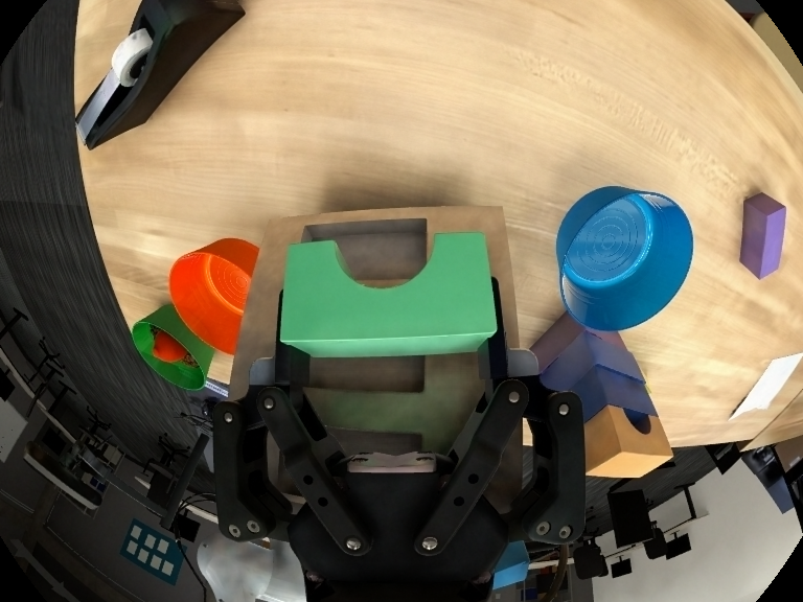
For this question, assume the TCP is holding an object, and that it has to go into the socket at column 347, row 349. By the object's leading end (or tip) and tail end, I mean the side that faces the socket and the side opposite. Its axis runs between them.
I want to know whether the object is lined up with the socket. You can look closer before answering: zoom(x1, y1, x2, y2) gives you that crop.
zoom(210, 100, 640, 530)
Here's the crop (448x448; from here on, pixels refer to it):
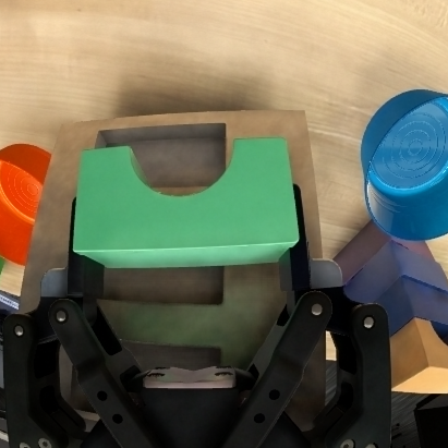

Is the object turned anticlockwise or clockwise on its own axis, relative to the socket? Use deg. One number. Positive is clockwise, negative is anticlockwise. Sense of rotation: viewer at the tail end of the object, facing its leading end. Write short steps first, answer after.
Across its leading end, its midline runs from [109, 226] to [276, 218]
Matched to the socket, that would run from [109, 221] to [276, 224]
So it's rolled about 4° anticlockwise
=> -4

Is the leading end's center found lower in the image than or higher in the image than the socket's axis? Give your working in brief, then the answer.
Leading end at [191, 223], socket at [142, 260]
Gap along the axis ≈ 13.6 mm
Pushed straight in, it lands at [195, 233]
Its miss has a component of 24.8 px toward the top of the picture
Scale that way ≈ 2.02 px/mm
Offset = 24.8 / 2.02 = 12.3 mm
=> higher

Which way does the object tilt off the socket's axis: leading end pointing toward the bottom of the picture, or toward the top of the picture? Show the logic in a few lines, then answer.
Leading end at [191, 223]
30 mm back along its center line: [182, 199]
If it were straight, that would be at [178, 192]
The difference has a component of 7.7 px toward the bottom of the picture
At about 2.55 px/mm, that's 7.7 / 2.55 = 3.0 mm
Its tail end leans asin(3.0 / 30) = 6° that way, so its leading end points toward the top of the picture
=> up

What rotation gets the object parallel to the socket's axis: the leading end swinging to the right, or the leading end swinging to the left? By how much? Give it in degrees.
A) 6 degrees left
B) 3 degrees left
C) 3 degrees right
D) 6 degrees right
C

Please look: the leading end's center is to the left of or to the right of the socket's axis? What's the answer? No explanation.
right

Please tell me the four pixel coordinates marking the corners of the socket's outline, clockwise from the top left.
[78, 220], [225, 220], [223, 305], [66, 296]

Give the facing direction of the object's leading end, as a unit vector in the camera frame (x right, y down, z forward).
[0.08, 0.31, 0.95]

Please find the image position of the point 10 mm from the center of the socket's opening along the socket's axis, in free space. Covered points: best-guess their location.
[136, 254]
